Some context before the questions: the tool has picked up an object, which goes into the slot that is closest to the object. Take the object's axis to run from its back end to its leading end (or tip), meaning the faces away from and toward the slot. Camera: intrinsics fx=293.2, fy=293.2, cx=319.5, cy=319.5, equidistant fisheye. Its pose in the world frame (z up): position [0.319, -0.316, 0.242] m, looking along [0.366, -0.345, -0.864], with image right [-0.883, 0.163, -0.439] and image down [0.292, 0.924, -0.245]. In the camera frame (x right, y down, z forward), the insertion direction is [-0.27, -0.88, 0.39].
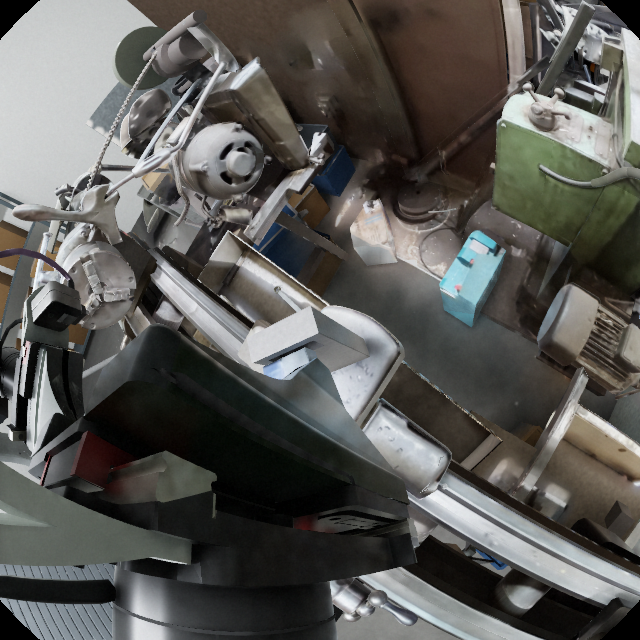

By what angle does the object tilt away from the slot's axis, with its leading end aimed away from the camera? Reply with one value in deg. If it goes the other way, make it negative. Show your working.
If it were straight, the object would be seen about 73° from end-on
It's seen about 71° from end-on
Its back end leans 73 - 71 = 2° towards the camera, so its leading end points away from the camera
Answer: 2
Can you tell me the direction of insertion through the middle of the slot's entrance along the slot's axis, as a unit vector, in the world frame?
[0.13, -0.99, 0.00]
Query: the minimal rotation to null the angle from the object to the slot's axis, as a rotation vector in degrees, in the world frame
[-1, 0, -1]
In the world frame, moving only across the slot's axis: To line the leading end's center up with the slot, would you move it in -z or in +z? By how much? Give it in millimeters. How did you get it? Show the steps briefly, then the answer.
Move right ≈ 5.1 mm, along [-0.88, -0.11, -0.47]
Move away from the camera ≈ 1.3 mm, along [0.46, 0.06, -0.88]
z: 5.1 × -0.47 + 1.3 × -0.88 = -3.5 mm
Answer: -z, 3.5 mm
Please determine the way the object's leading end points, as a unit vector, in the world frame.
[0.15, -0.99, -0.02]
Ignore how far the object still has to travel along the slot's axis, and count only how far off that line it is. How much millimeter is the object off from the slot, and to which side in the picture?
5.1 mm to the left
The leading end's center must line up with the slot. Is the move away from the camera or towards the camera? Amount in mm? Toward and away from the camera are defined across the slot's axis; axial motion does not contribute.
Away, 1.3 mm
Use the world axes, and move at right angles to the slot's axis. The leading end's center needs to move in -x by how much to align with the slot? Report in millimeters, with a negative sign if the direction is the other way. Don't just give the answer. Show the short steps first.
Move right ≈ 5.1 mm, along [-0.88, -0.11, -0.47]
Move away from the camera ≈ 1.3 mm, along [0.46, 0.06, -0.88]
x: 5.1 × -0.88 + 1.3 × 0.46 = -3.9 mm
Answer: 3.9
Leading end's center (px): (288, 359)
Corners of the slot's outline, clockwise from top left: (267, 360), (313, 340), (325, 345), (282, 363)
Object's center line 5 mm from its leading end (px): (291, 367)
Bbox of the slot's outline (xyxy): [267, 340, 325, 363]
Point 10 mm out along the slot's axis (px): (301, 369)
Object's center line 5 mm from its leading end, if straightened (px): (290, 367)
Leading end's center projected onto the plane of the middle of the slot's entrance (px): (287, 354)
